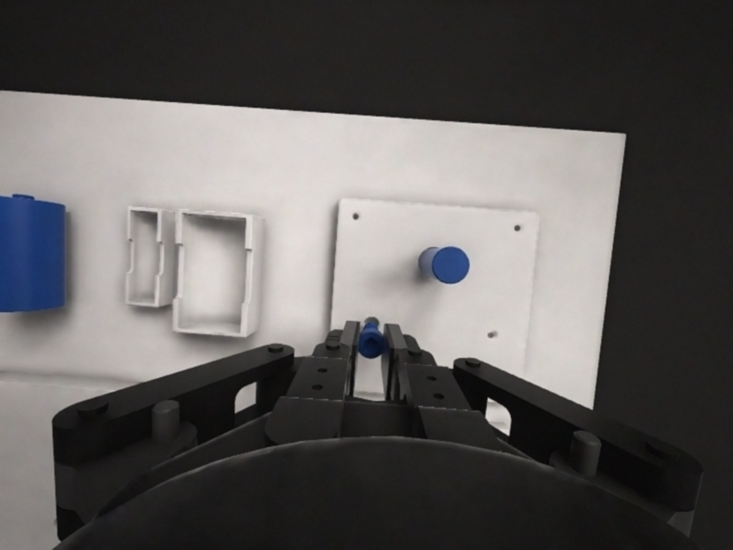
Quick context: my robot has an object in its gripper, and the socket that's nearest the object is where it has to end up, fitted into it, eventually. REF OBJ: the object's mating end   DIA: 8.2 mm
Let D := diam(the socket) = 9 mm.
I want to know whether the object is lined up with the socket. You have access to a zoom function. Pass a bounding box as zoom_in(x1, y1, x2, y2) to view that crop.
zoom_in(330, 300, 430, 400)
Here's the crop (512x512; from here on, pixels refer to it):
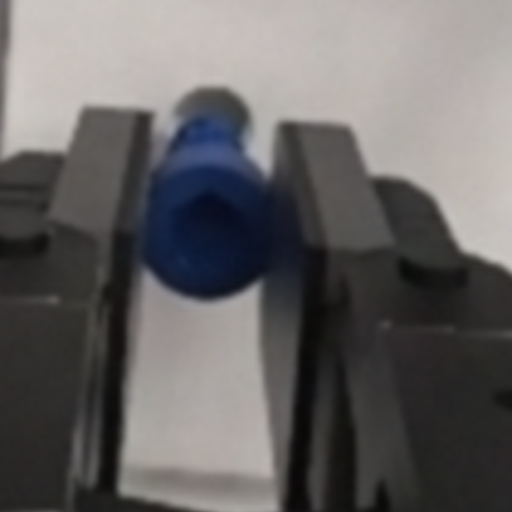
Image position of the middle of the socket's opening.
(210, 127)
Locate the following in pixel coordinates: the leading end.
(206, 153)
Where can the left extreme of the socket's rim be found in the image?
(169, 127)
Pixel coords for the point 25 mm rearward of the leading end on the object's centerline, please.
(207, 223)
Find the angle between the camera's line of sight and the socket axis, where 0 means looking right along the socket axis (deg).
12 degrees
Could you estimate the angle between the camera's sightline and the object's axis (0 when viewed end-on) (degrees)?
15 degrees
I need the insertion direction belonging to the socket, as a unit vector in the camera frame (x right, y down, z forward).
[0.02, -0.06, 1.00]
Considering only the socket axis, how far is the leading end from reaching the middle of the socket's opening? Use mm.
Can't tell exactly when looking along the axis: probably 2 to 21 mm. A look from the side would help.
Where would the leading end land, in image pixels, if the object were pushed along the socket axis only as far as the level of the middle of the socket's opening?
(206, 141)
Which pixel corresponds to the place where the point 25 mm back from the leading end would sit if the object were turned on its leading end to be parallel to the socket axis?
(205, 215)
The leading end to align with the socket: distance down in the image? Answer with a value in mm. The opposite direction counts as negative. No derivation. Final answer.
-2
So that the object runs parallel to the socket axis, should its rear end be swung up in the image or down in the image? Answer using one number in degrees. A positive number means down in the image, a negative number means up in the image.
-2
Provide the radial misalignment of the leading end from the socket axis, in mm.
2 mm
